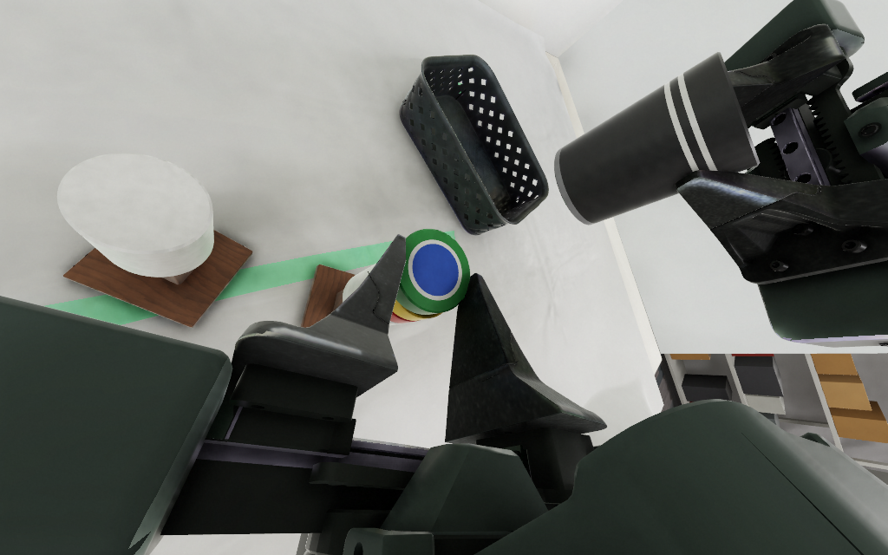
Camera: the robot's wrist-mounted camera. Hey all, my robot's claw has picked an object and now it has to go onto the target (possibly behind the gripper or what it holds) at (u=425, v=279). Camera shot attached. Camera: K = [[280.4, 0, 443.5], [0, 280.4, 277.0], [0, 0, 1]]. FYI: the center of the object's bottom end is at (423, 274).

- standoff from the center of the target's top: 2.9 mm
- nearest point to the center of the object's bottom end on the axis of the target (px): (428, 278)
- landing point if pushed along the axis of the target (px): (420, 275)

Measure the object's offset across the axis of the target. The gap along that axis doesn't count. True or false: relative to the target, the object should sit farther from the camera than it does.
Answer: True

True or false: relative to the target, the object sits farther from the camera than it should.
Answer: False

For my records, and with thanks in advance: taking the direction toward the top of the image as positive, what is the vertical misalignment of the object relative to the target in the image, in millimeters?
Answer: +2.5 mm

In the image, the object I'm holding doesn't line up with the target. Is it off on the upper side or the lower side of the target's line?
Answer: upper

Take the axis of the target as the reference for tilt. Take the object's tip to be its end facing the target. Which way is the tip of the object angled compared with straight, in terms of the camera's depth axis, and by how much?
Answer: Away from the camera, 7°

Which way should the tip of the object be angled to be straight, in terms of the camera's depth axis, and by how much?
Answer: Toward the camera, 7°
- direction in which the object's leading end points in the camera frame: [-0.52, 0.18, 0.84]
